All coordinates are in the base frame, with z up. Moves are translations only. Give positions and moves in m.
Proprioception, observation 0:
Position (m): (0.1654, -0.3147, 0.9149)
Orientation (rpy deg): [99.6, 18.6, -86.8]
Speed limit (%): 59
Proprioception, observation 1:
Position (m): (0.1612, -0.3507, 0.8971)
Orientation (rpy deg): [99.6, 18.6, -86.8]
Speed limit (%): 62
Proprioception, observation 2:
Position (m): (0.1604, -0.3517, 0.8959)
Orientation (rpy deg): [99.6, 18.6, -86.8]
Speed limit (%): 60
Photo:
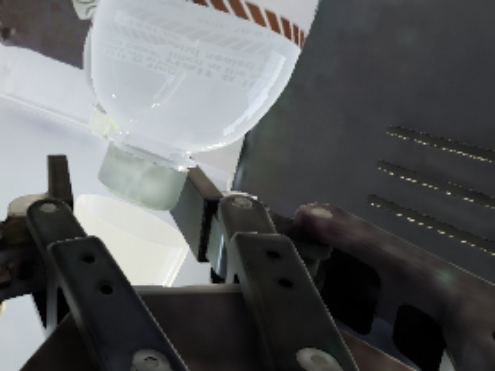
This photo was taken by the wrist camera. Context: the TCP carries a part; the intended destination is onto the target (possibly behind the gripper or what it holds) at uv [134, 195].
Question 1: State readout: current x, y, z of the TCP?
(0.1604, -0.3517, 0.8959)
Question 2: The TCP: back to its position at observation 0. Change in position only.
(0.0050, 0.0370, 0.0190)
